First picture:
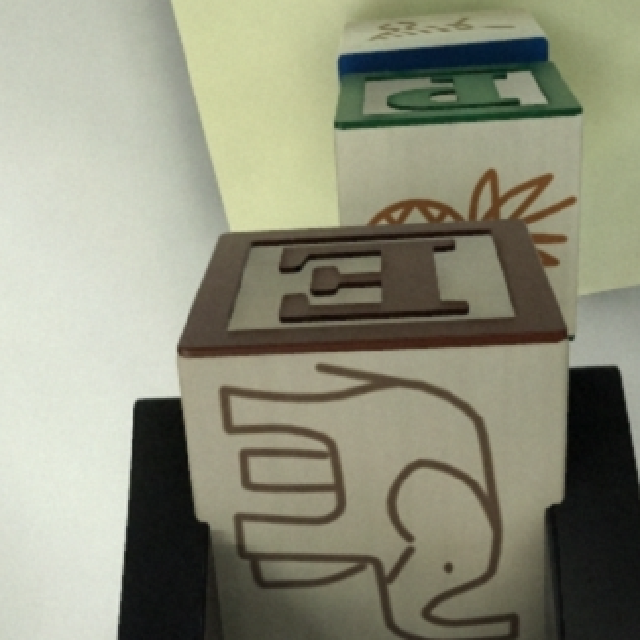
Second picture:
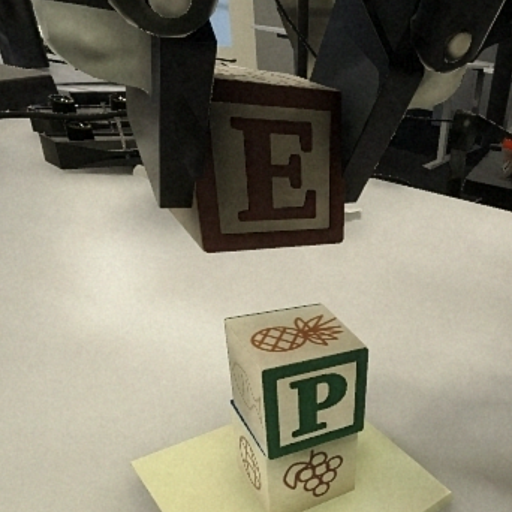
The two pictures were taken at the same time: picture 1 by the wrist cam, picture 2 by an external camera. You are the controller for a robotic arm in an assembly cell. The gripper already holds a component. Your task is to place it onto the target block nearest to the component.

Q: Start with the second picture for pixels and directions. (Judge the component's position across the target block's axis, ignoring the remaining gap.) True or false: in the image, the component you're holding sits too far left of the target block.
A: True
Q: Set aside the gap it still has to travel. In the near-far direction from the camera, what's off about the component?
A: It's too near the camera.
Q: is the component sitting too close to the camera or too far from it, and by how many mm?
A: too close to the camera, 6.1 mm
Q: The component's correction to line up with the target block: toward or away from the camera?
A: Away
